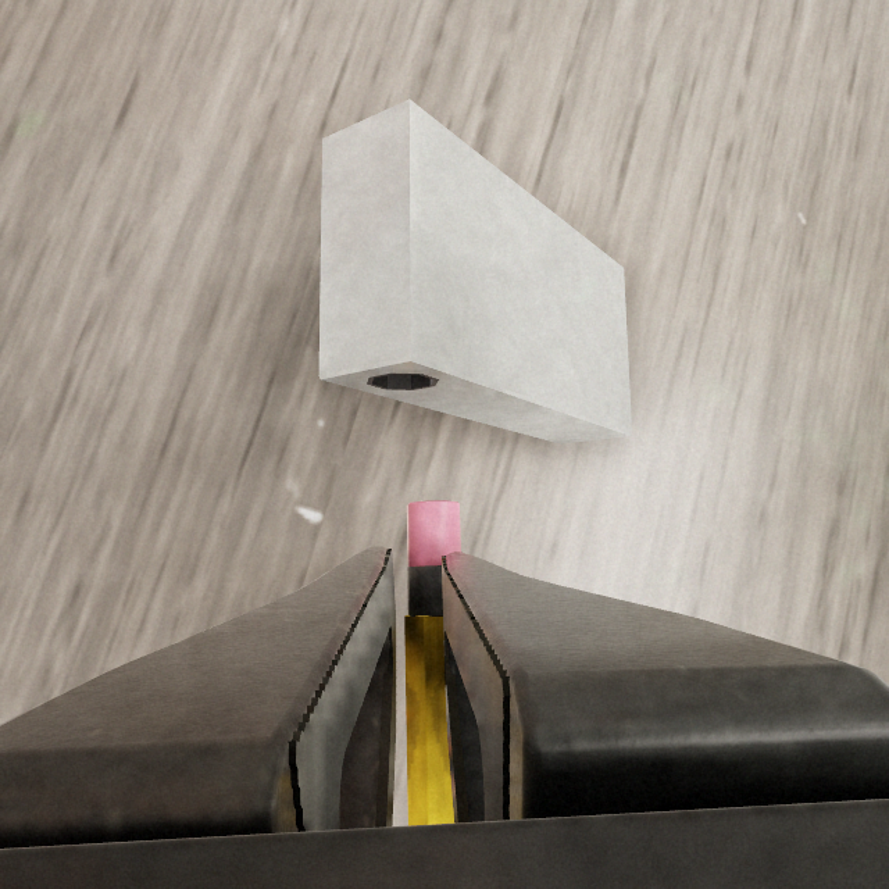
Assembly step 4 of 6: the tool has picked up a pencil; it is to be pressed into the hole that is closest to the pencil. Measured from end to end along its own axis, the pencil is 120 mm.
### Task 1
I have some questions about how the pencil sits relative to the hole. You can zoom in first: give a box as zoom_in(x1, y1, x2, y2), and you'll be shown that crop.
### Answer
zoom_in(170, 310, 580, 720)
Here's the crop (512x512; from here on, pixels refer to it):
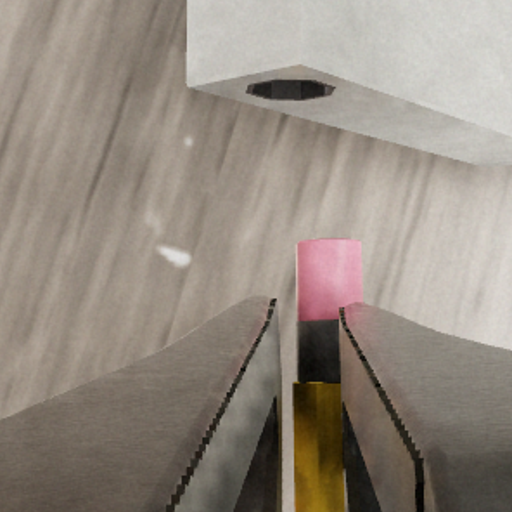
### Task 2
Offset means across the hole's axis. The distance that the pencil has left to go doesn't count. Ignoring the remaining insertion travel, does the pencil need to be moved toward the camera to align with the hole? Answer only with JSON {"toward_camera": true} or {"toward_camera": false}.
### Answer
{"toward_camera": true}
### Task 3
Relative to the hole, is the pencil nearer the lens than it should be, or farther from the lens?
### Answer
Farther
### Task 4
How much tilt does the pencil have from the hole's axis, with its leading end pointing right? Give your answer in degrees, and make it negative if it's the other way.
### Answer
-1
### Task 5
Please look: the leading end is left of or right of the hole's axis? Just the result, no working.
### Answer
right
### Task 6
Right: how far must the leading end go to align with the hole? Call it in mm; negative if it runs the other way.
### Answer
-4.2
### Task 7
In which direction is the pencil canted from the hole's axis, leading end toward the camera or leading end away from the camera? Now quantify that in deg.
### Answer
1° away
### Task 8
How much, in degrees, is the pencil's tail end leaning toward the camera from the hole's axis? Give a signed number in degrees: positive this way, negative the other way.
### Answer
1
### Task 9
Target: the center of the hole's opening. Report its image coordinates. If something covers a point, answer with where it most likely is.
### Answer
[290, 90]
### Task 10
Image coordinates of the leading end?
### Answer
[328, 241]
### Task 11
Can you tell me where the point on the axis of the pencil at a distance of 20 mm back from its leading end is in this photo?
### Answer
[332, 415]
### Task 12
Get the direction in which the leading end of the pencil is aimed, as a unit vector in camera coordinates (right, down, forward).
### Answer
[-0.03, -0.98, 0.17]
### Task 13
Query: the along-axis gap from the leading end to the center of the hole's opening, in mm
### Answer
16.3
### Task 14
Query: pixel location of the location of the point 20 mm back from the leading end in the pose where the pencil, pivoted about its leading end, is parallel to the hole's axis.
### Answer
[329, 415]
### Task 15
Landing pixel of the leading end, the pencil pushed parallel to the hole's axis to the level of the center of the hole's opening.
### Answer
[326, 105]
